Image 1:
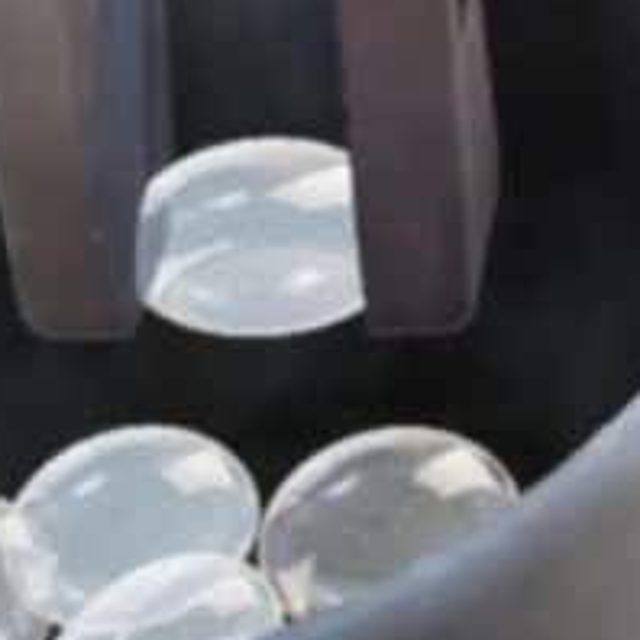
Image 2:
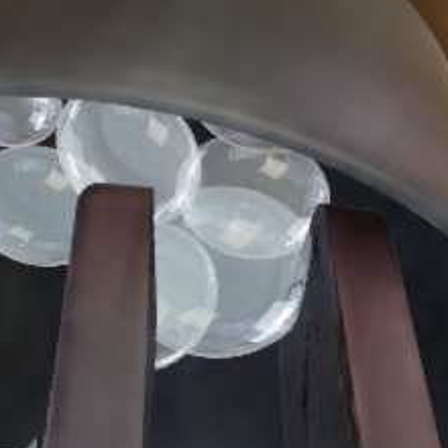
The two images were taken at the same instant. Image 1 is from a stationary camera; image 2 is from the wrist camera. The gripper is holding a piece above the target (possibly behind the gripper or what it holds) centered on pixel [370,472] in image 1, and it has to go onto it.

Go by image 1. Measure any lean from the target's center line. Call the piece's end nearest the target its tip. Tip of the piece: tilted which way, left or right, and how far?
11° to the left
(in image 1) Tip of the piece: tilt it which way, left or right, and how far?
11° to the right
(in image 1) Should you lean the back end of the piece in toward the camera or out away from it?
toward
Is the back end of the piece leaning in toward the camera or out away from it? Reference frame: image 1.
away
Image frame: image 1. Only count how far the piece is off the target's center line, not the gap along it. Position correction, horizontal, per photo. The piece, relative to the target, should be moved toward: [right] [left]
Right
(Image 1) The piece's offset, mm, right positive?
-2.6 mm
